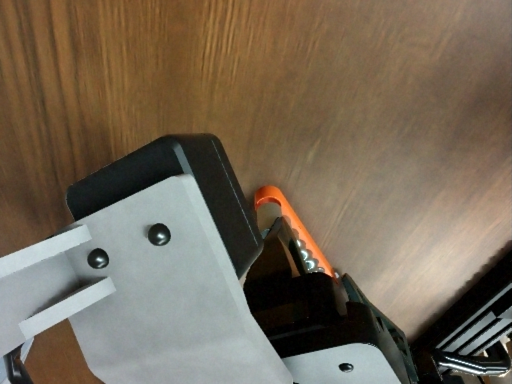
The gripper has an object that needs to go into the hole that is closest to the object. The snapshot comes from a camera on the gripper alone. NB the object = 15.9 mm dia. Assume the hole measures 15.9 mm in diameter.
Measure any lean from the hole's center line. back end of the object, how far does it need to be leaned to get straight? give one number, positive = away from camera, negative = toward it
-6°
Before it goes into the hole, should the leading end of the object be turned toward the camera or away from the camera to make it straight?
away
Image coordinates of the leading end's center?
(269,209)
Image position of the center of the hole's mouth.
(268,206)
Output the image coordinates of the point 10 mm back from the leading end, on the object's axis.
(270,222)
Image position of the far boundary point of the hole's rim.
(269,215)
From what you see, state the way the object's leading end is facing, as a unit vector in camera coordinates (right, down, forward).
[-0.05, -0.72, 0.70]
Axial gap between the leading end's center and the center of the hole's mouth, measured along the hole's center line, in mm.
3 mm
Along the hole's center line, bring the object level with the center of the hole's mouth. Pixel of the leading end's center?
(268,206)
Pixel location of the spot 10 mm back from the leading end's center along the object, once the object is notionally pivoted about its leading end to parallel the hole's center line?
(270,220)
